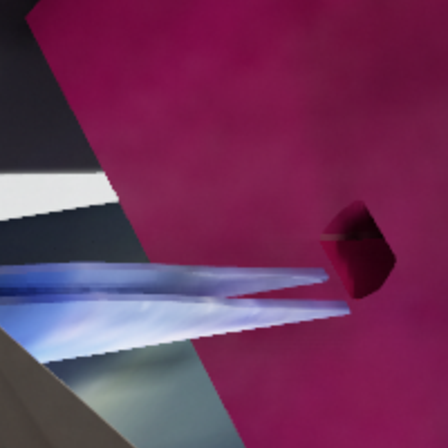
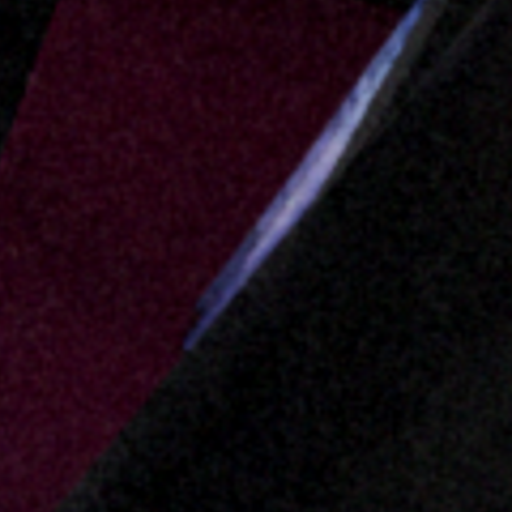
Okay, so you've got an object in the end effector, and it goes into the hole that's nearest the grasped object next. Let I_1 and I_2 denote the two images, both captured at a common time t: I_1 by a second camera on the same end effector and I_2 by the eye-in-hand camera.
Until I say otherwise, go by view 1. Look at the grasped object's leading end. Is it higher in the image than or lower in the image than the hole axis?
Lower
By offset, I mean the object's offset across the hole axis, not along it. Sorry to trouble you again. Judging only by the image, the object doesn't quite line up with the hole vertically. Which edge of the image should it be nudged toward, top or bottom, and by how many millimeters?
Top, 3.2 mm
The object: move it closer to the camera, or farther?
Closer
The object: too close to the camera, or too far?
Too far
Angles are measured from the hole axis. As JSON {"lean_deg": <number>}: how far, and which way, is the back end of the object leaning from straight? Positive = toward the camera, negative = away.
{"lean_deg": 17.2}
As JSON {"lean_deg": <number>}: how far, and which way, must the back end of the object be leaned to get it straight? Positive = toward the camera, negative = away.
{"lean_deg": -17.2}
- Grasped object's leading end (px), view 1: [334, 291]
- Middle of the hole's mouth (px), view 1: [358, 251]
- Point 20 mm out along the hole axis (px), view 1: [196, 257]
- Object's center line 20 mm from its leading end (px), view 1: [233, 300]
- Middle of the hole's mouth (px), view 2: [224, 334]
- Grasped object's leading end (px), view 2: [193, 326]
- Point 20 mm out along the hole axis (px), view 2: [280, 163]
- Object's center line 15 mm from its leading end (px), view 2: [273, 240]
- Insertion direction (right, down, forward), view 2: [-0.29, 0.72, 0.63]
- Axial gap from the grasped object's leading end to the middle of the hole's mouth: 2.4 mm
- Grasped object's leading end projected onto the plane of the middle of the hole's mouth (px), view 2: [187, 345]
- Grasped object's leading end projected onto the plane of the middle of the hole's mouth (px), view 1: [352, 290]
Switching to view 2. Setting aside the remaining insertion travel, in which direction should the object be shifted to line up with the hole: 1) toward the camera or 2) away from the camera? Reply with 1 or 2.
2
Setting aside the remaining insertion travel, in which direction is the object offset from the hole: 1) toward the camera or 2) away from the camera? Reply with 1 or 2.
1
